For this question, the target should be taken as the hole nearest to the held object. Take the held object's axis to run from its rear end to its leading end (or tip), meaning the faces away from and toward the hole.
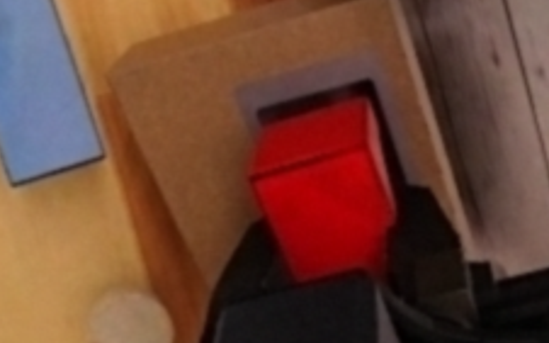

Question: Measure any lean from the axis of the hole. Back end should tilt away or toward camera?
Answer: away
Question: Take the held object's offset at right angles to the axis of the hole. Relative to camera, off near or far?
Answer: Near
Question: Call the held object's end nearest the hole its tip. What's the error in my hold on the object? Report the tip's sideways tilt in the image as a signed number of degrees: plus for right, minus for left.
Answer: -3°
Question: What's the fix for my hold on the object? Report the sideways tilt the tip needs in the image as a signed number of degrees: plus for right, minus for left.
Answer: 3°
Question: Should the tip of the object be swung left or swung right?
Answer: It should be swung right.
